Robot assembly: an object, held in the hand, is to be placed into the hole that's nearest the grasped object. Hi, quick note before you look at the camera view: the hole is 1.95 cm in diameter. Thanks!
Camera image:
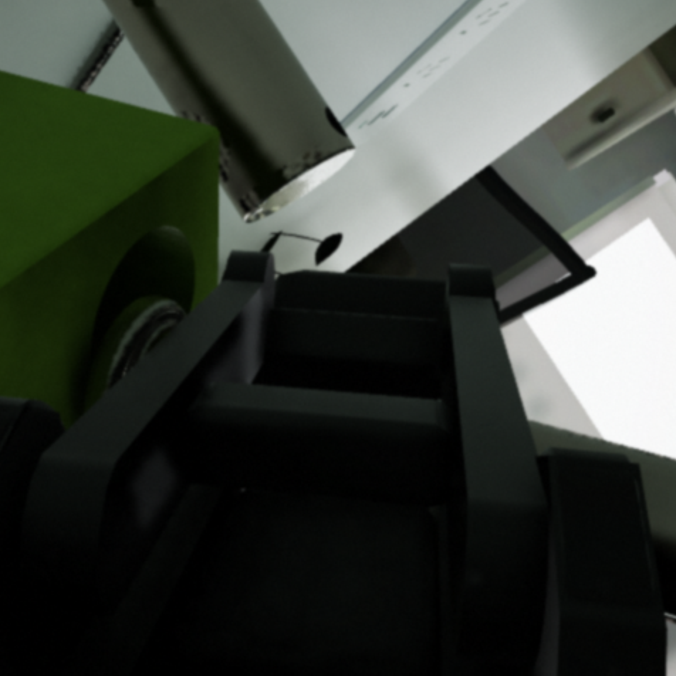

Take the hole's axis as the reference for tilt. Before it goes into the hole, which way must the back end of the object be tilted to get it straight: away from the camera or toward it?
The back end must be tilted 3° toward the camera.
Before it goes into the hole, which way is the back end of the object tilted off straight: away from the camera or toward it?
The back end is tilted 3° away from the camera.
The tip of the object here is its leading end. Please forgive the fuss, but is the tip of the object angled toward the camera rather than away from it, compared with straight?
Yes
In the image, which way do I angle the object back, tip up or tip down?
Tip up
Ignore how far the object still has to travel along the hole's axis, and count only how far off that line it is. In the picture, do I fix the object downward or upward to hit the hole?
Fix it upward in the picture.
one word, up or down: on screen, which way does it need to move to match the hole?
up
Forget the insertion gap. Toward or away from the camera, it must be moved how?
Away from the camera
